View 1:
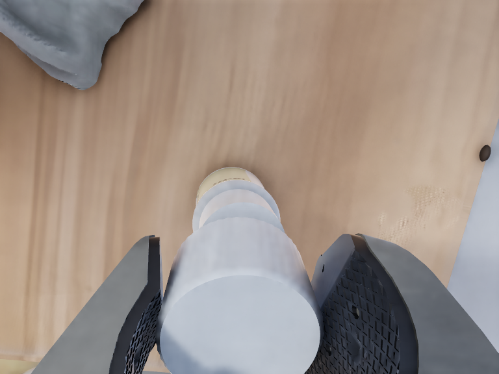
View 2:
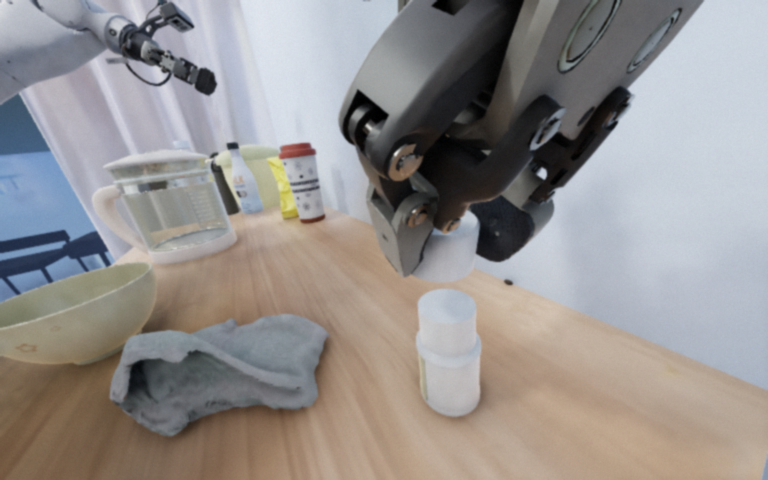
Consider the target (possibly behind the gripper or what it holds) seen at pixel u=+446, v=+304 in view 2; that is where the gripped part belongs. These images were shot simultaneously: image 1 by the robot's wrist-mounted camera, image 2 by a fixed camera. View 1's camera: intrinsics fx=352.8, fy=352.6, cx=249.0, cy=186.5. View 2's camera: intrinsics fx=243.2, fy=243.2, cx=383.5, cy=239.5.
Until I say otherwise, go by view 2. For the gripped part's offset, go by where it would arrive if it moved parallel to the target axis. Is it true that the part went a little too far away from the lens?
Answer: No

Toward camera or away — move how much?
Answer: 1.8 mm away from the camera.

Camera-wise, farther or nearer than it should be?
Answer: Nearer

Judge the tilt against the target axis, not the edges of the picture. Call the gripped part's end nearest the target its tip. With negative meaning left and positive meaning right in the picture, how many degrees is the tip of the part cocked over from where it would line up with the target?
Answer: -5°

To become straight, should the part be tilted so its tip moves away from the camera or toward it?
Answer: It should be tilted so its tip moves toward the camera.

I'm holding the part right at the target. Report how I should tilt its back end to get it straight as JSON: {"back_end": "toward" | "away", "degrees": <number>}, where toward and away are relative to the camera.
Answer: {"back_end": "away", "degrees": 8}

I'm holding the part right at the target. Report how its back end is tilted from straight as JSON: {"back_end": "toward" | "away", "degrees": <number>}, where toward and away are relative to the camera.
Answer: {"back_end": "toward", "degrees": 8}

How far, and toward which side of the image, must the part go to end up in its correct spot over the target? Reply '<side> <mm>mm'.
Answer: right 3.9mm

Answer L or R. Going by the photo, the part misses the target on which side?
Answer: L

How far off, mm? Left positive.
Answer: 3.9 mm
